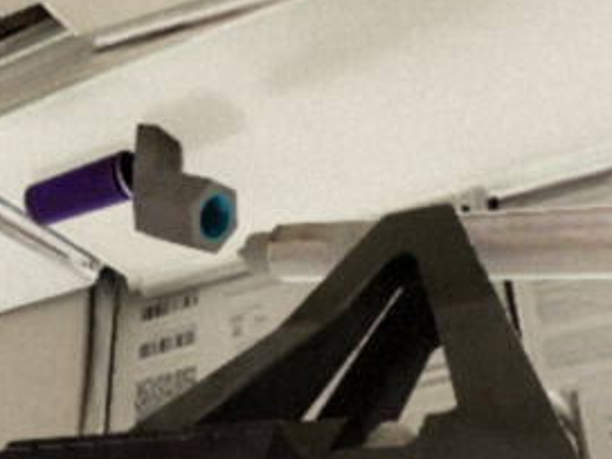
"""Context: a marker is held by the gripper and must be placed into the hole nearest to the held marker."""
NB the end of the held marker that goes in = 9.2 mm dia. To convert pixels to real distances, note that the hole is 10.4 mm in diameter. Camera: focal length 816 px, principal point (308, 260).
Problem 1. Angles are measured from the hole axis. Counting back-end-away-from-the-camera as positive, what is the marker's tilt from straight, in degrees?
-2.6 degrees

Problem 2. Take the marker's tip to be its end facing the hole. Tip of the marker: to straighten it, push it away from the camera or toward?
Toward

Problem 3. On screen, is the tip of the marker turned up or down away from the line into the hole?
down

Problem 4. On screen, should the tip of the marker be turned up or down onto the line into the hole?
up

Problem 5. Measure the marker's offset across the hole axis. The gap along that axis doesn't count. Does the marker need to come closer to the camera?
No.

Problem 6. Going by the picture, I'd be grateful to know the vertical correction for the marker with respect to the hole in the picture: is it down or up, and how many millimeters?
Up, 6.9 mm

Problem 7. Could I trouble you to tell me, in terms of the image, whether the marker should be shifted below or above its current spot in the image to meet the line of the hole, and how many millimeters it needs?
Above, 6.9 mm

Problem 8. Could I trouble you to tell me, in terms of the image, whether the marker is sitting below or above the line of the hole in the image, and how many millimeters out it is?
Below, 6.9 mm
